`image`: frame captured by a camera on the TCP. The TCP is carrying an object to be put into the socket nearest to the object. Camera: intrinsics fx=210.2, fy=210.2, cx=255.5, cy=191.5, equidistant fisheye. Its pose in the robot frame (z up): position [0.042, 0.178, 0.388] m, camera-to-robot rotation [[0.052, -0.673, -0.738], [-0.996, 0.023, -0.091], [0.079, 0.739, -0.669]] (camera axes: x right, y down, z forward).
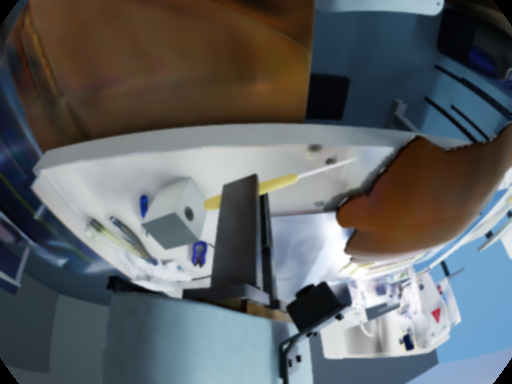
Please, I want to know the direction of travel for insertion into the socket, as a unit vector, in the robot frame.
[-0.43, 0.90, 0.00]
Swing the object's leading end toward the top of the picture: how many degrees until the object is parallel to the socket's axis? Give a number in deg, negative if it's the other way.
-1
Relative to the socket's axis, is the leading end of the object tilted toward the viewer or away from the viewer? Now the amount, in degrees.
5 degrees away
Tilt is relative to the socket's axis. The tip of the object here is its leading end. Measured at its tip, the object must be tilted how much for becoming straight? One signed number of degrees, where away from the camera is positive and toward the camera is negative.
-5°
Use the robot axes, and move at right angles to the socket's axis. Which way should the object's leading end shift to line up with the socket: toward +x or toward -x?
-x
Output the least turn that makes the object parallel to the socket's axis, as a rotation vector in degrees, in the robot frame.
[4, 2, -3]
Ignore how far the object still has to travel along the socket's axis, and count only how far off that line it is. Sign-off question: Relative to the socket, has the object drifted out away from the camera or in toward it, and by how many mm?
In toward the camera, 3.0 mm
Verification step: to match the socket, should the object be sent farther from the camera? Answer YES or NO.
YES
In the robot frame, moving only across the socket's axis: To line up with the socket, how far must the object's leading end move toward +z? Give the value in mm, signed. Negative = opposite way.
-0.8
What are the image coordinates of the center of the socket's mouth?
(189, 213)
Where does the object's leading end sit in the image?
(205, 206)
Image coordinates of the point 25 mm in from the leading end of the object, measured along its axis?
(229, 198)
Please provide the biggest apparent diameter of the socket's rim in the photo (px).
15
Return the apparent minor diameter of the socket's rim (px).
8
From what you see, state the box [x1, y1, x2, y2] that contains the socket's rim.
[184, 206, 193, 221]
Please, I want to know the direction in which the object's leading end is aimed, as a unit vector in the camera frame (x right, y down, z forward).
[-0.90, 0.28, 0.32]
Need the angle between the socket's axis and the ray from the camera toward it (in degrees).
57
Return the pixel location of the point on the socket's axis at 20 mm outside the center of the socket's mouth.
(207, 207)
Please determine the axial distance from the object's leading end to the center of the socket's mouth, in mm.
20.1
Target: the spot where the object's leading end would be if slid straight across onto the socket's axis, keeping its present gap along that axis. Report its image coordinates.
(207, 207)
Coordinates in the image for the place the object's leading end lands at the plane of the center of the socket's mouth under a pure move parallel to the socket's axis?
(187, 212)
